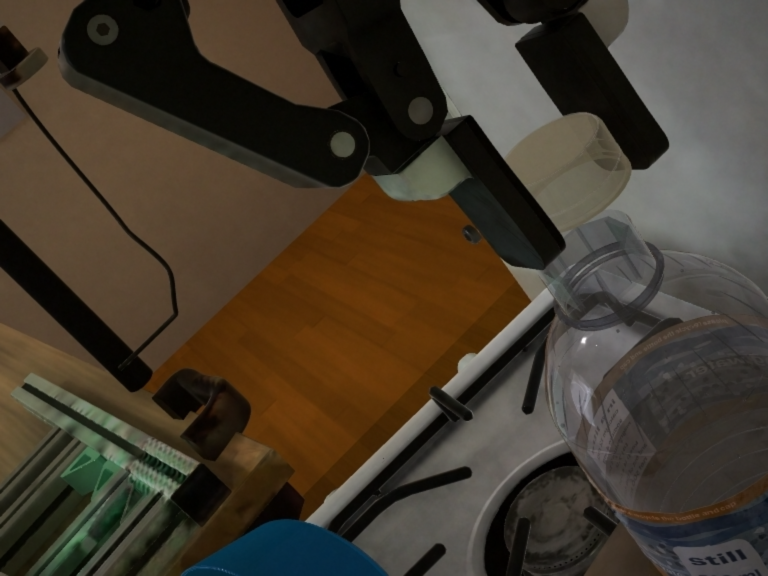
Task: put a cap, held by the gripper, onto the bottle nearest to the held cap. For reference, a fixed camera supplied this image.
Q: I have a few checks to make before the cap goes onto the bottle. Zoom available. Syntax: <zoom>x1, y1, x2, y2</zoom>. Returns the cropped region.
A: <zoom>470, 110, 700, 340</zoom>
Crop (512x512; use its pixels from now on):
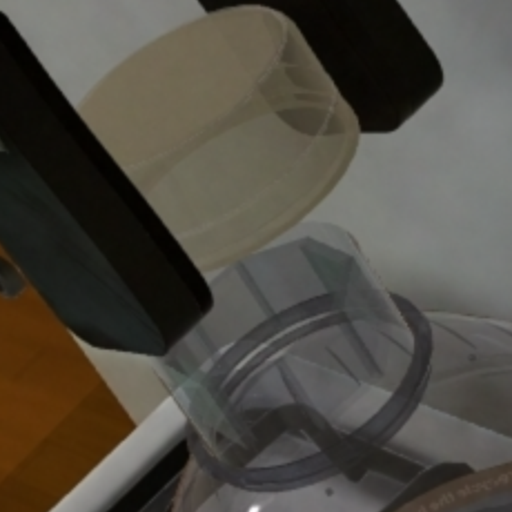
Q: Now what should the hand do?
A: Swing the cap's top 2.3° nearer to the camera, pivoting on its lower end. Move the cap 4.8 mm to the left. Then guide it straight on.
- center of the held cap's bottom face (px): (234, 188)
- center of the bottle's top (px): (256, 310)
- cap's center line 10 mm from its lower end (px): (185, 112)
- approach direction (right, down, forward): [0.56, 0.69, 0.46]
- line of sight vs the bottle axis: 57.7°
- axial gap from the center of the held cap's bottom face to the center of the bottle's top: 13.8 mm
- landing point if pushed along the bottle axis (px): (296, 285)
